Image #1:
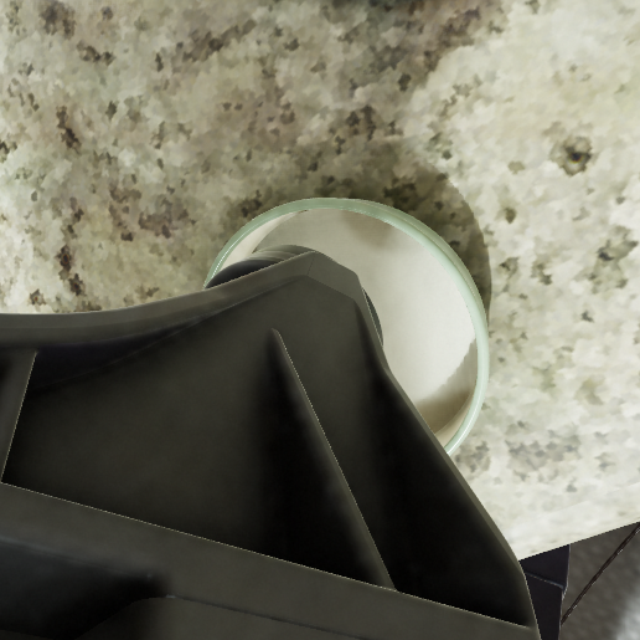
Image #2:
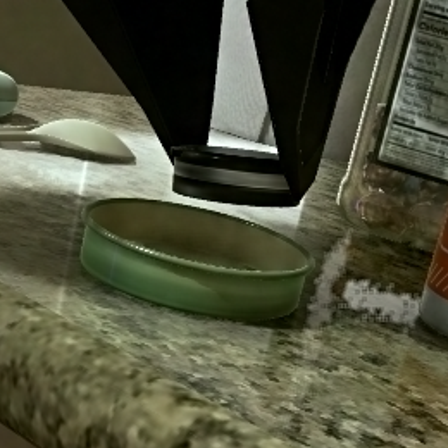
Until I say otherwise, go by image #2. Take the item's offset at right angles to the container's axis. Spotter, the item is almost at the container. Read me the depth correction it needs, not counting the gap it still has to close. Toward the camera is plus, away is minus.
+4.7 mm
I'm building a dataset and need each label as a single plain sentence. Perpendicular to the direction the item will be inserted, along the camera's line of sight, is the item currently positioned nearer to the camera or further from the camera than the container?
It is positioned further from the camera.
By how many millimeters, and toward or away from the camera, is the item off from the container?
4.7 mm away from the camera.
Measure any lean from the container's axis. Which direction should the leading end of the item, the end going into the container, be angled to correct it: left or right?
left
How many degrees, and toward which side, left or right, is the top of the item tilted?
7 degrees, left
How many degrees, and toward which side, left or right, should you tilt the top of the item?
7 degrees, right
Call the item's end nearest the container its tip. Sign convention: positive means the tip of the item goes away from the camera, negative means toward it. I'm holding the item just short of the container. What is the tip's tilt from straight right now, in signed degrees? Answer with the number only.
-5
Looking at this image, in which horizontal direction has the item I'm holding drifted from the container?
To the right.
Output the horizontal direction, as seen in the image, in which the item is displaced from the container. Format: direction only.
right
